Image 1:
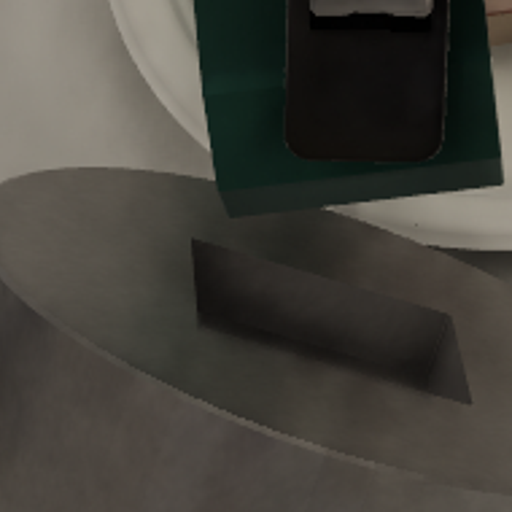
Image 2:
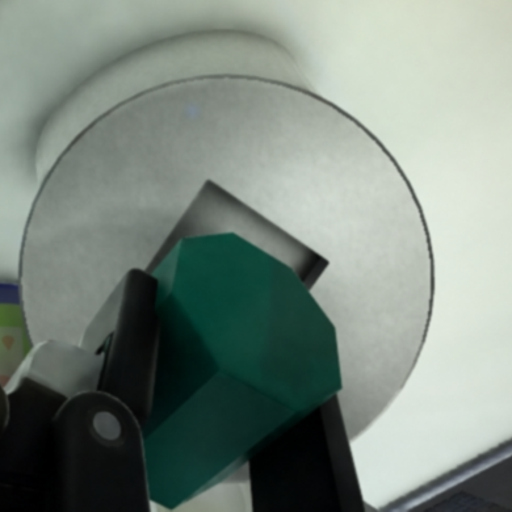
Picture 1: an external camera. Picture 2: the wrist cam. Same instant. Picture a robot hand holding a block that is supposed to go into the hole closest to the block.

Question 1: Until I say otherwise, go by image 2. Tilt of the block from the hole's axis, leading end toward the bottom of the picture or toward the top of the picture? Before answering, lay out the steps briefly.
Leading end at (209, 304)
30 mm back along its center line: (197, 411)
If it were straight, that would be at (209, 345)
The difference has a component of 73.6 px toward the bottom of the picture
At about 5.17 px/mm, that's 73.6 / 5.17 = 14.2 mm
Its back end leans asin(14.2 / 30) = 28° that way, so its leading end points toward the top of the picture
=> Up
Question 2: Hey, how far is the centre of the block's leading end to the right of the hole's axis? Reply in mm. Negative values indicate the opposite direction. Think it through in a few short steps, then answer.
Leading end at (209, 304), hole at (223, 284)
Gap along the axis ≈ 22.0 mm
Pushed straight in, it lands at (209, 283)
Its miss has a component of 13.8 px to the left
Scale that way ≈ 3.79 px/mm
Offset = 13.8 / 3.79 = 3.6 mm
=> -3.6
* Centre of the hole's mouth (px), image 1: (328, 319)
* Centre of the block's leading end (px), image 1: (364, 174)
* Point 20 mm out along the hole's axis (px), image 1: (372, 197)
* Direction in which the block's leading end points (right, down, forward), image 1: [0.17, 0.82, 0.55]
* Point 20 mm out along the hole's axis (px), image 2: (225, 303)
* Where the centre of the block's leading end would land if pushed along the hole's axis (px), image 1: (316, 309)
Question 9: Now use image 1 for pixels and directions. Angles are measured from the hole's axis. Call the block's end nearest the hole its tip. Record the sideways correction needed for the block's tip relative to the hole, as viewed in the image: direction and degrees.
Left, 23°
